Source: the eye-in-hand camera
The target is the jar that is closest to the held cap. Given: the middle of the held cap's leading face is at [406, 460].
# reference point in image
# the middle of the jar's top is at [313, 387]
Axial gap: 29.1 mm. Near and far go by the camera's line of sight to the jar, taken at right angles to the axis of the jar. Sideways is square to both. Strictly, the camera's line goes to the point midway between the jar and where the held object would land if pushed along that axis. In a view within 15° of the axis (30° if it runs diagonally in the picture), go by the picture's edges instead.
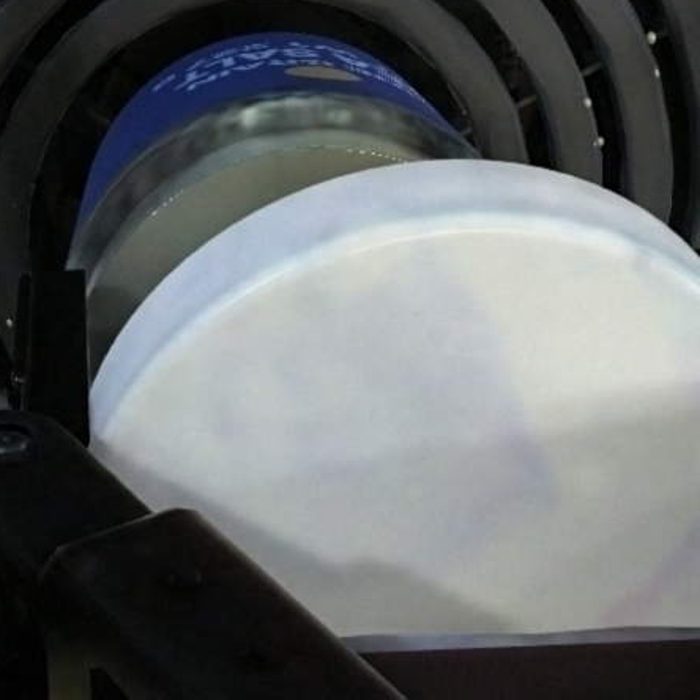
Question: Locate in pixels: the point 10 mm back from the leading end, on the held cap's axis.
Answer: [429, 523]

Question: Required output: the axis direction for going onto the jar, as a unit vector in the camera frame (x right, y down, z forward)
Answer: [0.04, -0.29, 0.96]

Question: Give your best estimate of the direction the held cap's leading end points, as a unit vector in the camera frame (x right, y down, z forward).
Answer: [-0.03, -0.51, 0.86]

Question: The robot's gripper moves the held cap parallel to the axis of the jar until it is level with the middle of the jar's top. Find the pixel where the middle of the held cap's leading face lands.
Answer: [366, 366]

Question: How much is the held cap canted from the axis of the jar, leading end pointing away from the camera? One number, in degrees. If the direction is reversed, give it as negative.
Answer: -14.0

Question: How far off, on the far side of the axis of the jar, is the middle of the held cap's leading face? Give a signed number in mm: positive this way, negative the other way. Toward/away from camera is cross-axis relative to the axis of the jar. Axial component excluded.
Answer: 0
